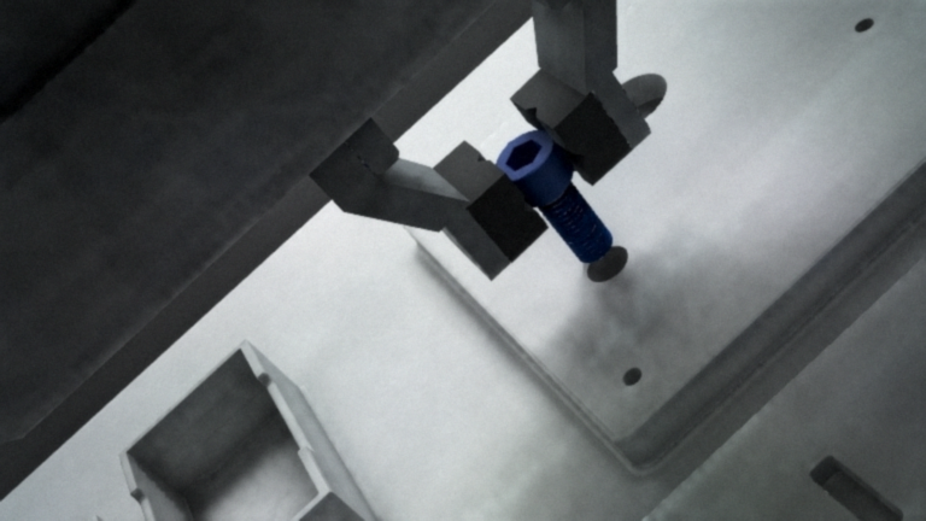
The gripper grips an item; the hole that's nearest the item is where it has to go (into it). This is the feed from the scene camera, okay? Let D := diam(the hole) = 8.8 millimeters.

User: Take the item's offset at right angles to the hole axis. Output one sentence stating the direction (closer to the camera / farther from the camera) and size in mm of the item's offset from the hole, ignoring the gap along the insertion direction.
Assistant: The item is 3.4 mm farther from the camera.

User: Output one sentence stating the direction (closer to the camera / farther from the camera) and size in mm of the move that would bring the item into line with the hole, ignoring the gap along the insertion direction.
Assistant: Move it 3.4 mm closer to the camera.

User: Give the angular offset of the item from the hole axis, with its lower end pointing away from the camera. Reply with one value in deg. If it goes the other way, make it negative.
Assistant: 4.3

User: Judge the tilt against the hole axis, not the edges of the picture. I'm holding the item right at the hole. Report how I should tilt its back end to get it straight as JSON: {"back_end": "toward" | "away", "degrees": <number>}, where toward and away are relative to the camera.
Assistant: {"back_end": "away", "degrees": 4.3}

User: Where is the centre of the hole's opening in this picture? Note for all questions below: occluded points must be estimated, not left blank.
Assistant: (607, 263)

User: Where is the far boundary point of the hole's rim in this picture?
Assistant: (598, 253)

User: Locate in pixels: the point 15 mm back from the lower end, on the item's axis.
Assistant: (558, 200)

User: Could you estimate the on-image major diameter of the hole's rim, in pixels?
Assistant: 46

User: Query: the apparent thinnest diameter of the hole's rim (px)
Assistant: 27

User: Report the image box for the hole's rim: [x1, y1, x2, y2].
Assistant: [587, 246, 627, 281]

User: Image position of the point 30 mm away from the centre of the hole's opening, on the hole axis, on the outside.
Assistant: (525, 159)

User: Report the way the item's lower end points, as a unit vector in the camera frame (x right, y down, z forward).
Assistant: [0.53, 0.60, 0.60]

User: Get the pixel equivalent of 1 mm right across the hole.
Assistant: 5.1

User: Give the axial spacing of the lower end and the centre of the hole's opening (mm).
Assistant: 2.2

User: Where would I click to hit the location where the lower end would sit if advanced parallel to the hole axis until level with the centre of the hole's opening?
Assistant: (601, 255)
